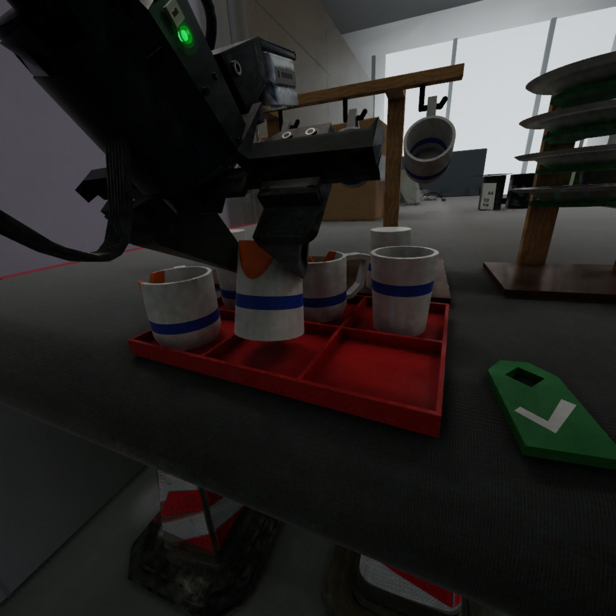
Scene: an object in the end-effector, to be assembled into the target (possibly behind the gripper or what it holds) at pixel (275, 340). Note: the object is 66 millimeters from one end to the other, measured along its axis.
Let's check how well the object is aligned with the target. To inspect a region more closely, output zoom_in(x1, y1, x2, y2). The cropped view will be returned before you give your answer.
zoom_in(160, 180, 400, 420)
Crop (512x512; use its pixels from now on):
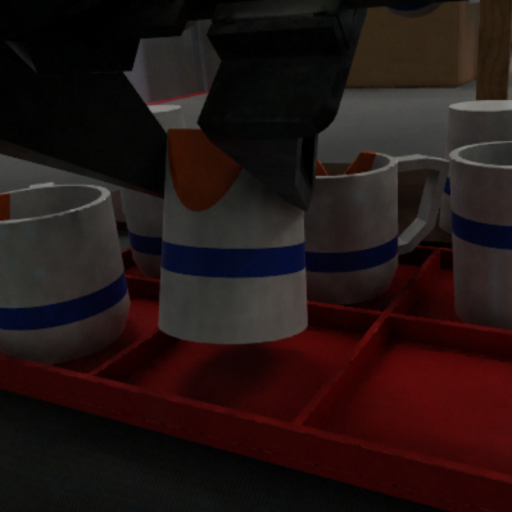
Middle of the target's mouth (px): (246, 343)
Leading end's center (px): (234, 323)
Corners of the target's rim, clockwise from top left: (92, 375), (217, 290), (381, 314), (291, 423)
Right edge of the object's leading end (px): (307, 322)
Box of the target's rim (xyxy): [92, 290, 381, 423]
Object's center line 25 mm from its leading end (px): (234, 253)
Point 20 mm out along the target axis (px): (241, 292)
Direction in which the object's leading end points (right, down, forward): [-0.03, 0.98, 0.18]
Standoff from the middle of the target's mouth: 9.1 mm
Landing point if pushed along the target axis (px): (236, 345)
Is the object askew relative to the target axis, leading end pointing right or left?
Left
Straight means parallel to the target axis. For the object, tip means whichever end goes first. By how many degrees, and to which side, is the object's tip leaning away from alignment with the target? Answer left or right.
7 degrees, left
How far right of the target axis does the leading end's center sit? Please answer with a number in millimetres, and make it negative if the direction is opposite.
-3.7
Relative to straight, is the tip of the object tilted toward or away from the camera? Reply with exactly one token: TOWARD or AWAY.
TOWARD
